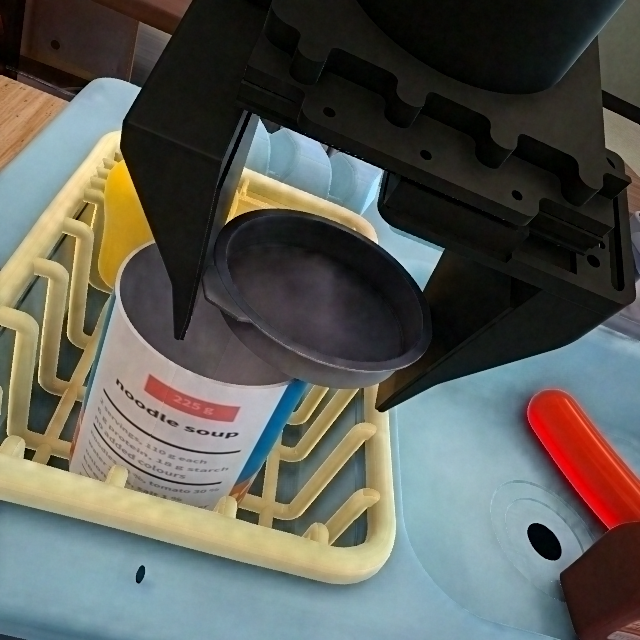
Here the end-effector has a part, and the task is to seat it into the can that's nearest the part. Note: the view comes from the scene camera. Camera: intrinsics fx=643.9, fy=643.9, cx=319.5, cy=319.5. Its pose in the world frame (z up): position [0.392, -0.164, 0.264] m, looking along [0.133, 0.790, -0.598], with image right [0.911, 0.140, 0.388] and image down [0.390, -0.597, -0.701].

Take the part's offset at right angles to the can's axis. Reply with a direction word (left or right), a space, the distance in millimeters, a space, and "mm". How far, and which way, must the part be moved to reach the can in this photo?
left 22.7 mm

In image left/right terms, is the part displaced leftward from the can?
No

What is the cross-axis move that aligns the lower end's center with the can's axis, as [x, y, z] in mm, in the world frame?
[-23.2, -6.9, 0.0]

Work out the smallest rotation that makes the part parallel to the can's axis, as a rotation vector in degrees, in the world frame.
[0, 0, 0]

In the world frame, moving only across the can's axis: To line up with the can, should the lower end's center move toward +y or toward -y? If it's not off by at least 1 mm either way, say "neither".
-y

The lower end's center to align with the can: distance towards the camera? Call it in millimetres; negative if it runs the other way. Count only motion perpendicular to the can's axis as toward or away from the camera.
8.6
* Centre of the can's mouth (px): (228, 304)
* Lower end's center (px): (312, 310)
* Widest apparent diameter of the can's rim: 216 px
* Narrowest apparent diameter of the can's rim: 135 px
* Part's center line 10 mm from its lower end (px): (326, 285)
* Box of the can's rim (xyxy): [120, 237, 324, 386]
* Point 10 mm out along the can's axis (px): (239, 278)
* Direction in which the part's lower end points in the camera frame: [-0.39, 0.70, 0.60]
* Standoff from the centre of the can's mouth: 4.7 mm
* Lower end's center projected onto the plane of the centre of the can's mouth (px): (306, 322)
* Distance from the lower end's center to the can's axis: 24.2 mm
